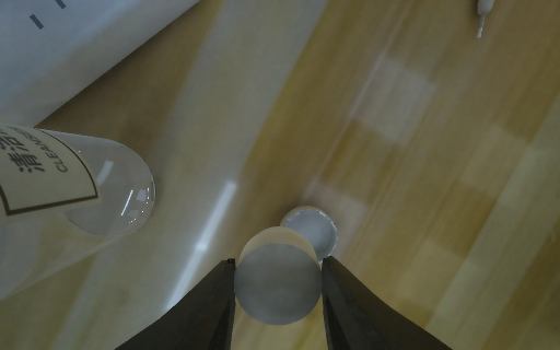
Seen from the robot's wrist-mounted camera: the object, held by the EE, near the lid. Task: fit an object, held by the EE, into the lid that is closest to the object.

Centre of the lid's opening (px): (308, 238)
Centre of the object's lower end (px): (278, 255)
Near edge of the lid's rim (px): (300, 213)
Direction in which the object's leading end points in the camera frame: [0.00, -0.13, 0.99]
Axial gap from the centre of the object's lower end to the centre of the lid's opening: 0.0214 m
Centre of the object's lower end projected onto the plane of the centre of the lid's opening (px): (275, 239)

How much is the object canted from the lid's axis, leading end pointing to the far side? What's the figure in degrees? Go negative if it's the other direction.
-1

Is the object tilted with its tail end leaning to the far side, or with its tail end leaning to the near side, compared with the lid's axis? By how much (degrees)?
Far side, 1°
